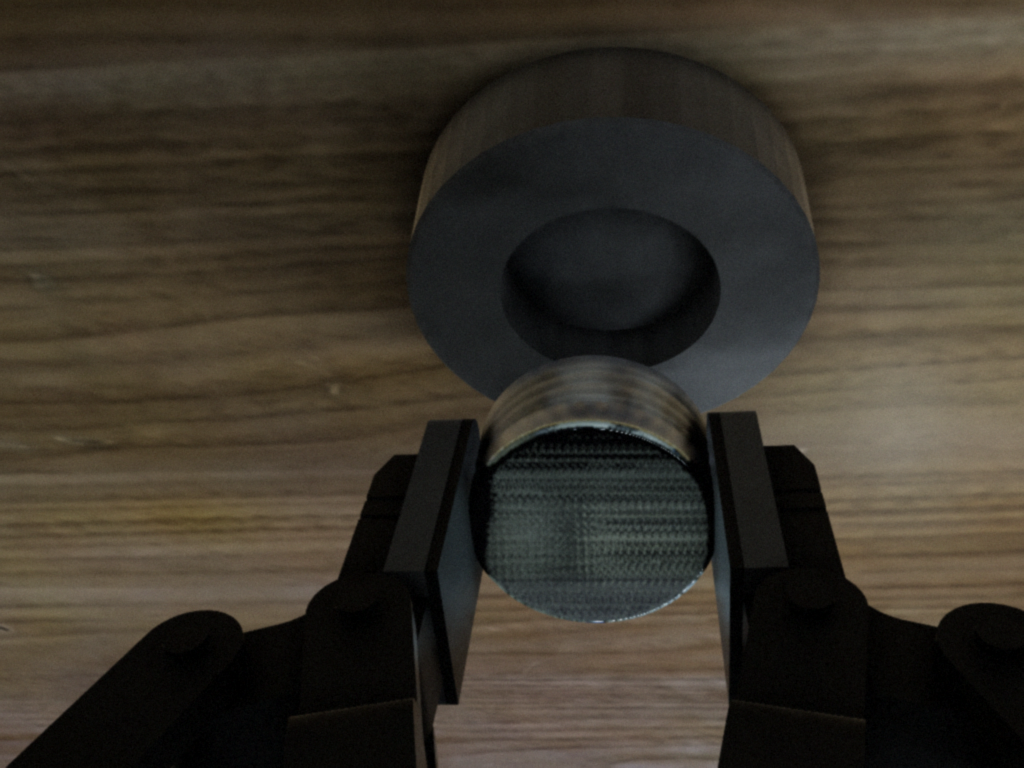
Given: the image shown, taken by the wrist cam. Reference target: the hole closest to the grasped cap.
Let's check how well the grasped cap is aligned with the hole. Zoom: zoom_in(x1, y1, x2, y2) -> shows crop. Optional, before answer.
zoom_in(370, 140, 880, 650)
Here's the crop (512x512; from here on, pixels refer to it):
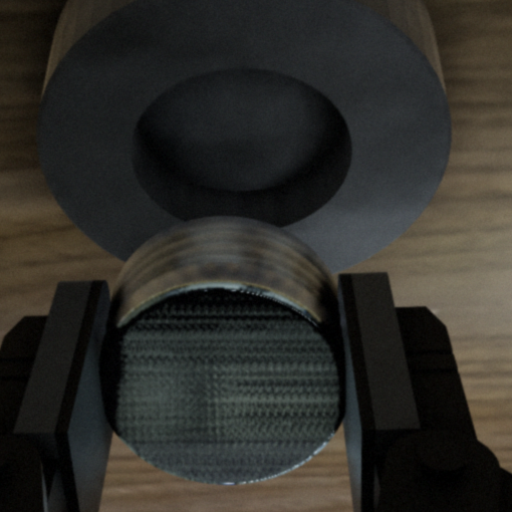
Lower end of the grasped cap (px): (225, 317)
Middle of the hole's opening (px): (240, 156)
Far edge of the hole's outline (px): (239, 233)
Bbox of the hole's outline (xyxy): [131, 67, 352, 233]
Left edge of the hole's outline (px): (130, 155)
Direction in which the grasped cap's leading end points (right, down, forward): [0.09, -0.50, 0.86]
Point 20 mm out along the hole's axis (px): (239, 241)
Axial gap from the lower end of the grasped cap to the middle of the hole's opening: 31.2 mm
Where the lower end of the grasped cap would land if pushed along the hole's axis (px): (228, 177)
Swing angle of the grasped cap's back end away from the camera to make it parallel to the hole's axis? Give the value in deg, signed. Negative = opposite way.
+16
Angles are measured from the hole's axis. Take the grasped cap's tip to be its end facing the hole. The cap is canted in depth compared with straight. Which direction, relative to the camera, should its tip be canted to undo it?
Toward the camera
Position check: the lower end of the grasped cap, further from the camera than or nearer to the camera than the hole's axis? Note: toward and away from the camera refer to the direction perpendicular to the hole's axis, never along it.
Further
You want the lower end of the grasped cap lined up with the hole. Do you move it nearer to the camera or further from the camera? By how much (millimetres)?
Nearer, 4.9 mm
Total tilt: 16°
